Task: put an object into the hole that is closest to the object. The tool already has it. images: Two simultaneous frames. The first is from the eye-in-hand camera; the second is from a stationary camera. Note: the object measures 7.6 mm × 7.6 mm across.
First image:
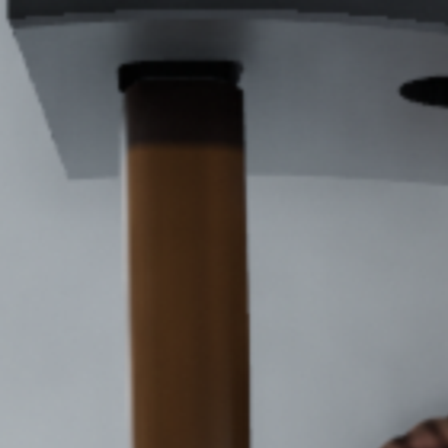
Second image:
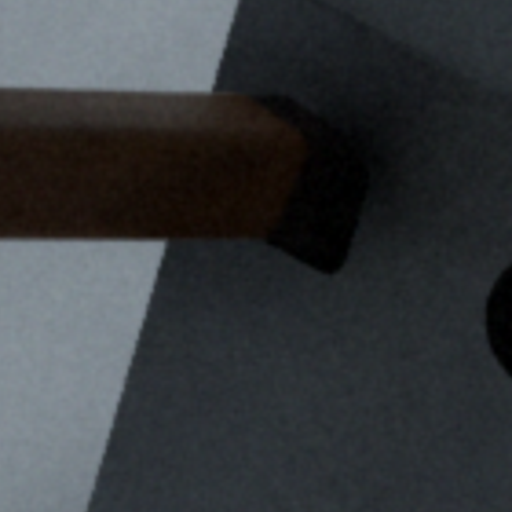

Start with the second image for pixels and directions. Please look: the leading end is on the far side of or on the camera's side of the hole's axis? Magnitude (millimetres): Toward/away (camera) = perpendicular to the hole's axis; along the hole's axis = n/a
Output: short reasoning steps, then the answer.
The second image: leading end at (300, 166), hole at (309, 198)
The first image: leading end at (180, 92), hole at (179, 78)
Let g be the gap along the axis, d the offset away from the second image's camera, and s the offset downward in the second image
s ≈ -2.1 mm
In the second image it looks 0.3 mm out along the axis: 0.62 g + 0.79 d = 0.3
In the first image it looks 1.0 mm out along the axis: 0.95 g + 0.14 d + 0.29 s = 1.0
Solving: g = 1.9 mm, d = -1.1 mm
Final answer: camera's side, 1.1 mm
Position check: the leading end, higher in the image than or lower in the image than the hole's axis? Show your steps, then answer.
Leading end at (300, 166), hole at (309, 198)
Gap along the axis ≈ 1.8 mm
Pushed straight in, it lands at (318, 164)
Its miss has a component of 32.2 px up in the image
Scale that way ≈ 15.7 px/mm
Offset = 32.2 / 15.7 = 2.1 mm
Final answer: higher
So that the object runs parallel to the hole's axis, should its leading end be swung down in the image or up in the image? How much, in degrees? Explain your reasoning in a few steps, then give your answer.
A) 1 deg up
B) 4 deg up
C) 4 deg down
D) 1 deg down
Leading end at (300, 166)
20 mm back along its center line: (101, 164)
If it were straight, that would be at (98, 188)
The difference has a component of 23.9 px up in the image
At about 16.45 px/mm, that's 23.9 / 16.45 = 1.5 mm
Its back end leans asin(1.5 / 20) = 4° that way, so its leading end points down in the image
Final answer: B
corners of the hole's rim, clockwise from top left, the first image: (116, 62), (246, 60), (234, 94), (119, 97)
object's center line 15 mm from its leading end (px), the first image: (184, 298)
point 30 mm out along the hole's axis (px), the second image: (1, 233)
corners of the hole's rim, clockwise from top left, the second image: (279, 113), (375, 165), (339, 282), (244, 230)
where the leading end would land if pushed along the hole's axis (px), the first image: (179, 68)
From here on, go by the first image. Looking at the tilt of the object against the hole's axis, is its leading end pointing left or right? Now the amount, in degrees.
right, 1 deg
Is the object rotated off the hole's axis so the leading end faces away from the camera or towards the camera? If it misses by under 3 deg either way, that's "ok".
away
